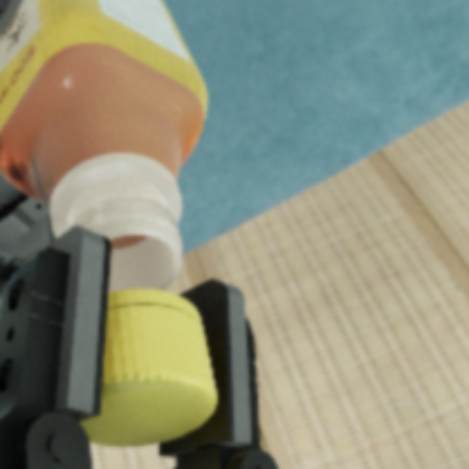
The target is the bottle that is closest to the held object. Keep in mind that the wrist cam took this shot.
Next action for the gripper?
Tilt the held object's rear end 4 degrees right and 4 degrees towards the camera, pivoting on its leading end. Move the held object 3.0 mm right and 1.2 mm towards the camera. Then slide it straight on.
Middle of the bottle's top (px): x=129, y=269
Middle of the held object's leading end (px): x=129, y=330
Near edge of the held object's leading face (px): x=118, y=288
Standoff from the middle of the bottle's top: 16.4 mm
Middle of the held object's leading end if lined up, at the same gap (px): x=142, y=324
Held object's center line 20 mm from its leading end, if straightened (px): x=146, y=408
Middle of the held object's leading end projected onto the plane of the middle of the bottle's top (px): x=117, y=275
